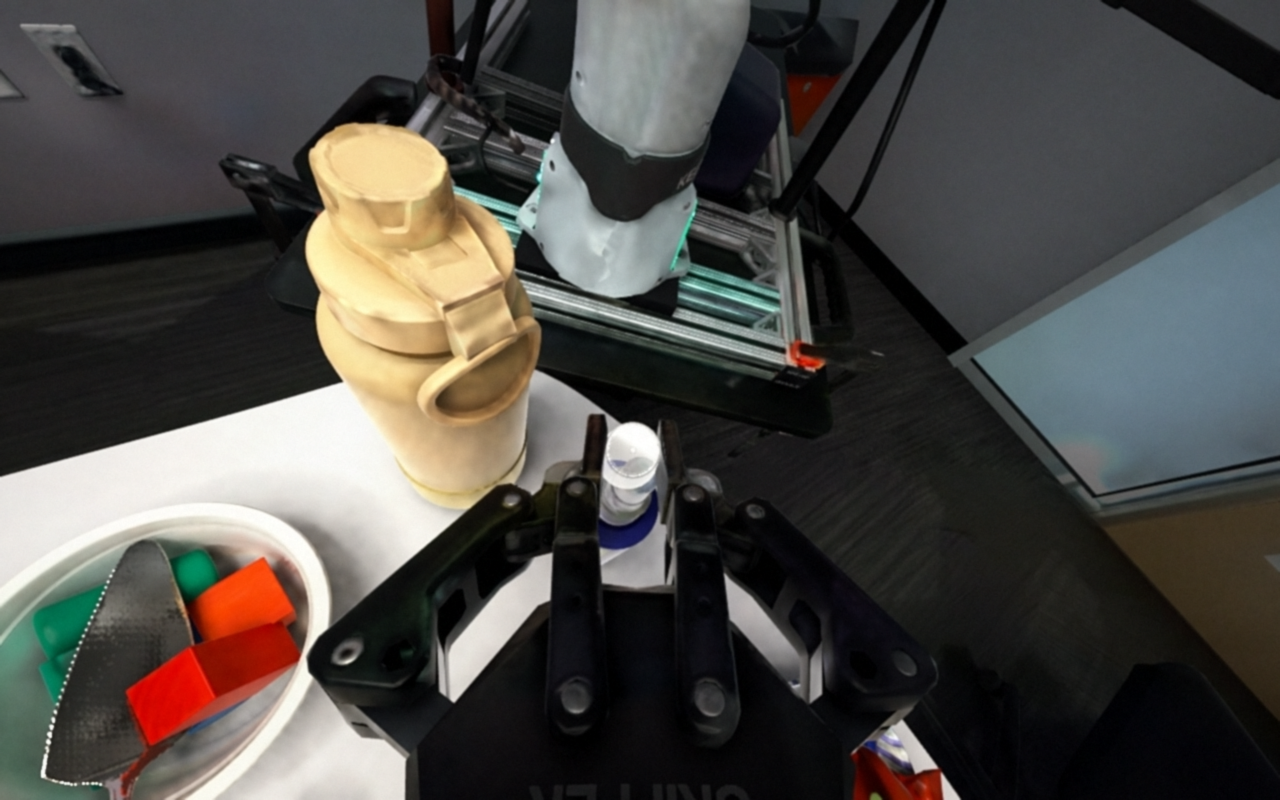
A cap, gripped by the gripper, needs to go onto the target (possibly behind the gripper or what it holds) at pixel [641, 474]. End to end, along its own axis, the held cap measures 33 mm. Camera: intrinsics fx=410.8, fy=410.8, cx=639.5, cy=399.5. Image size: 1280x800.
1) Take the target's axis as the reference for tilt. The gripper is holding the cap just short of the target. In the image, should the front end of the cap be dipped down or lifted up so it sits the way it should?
down
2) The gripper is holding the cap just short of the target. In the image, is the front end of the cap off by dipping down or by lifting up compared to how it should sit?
up
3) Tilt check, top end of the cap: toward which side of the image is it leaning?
Left
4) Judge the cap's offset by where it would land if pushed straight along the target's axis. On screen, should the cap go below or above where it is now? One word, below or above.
below
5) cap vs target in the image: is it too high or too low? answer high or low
high
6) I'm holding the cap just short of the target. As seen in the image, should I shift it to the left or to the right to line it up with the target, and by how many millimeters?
To the right, 7.8 mm
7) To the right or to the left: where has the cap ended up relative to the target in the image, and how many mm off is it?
To the left, 7.8 mm
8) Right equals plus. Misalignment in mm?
-7.8 mm
